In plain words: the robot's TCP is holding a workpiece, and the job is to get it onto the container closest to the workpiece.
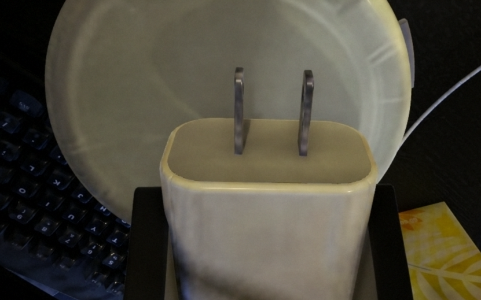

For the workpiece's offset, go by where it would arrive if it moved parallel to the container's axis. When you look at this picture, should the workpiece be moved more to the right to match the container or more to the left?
left

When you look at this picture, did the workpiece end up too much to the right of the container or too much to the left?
right

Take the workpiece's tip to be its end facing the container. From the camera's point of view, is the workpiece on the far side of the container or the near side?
The far side

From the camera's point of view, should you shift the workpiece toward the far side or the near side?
The near side

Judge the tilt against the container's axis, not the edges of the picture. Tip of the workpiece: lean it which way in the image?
Left

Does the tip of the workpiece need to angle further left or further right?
Further left

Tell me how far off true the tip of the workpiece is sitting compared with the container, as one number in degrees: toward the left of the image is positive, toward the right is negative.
-5.3°
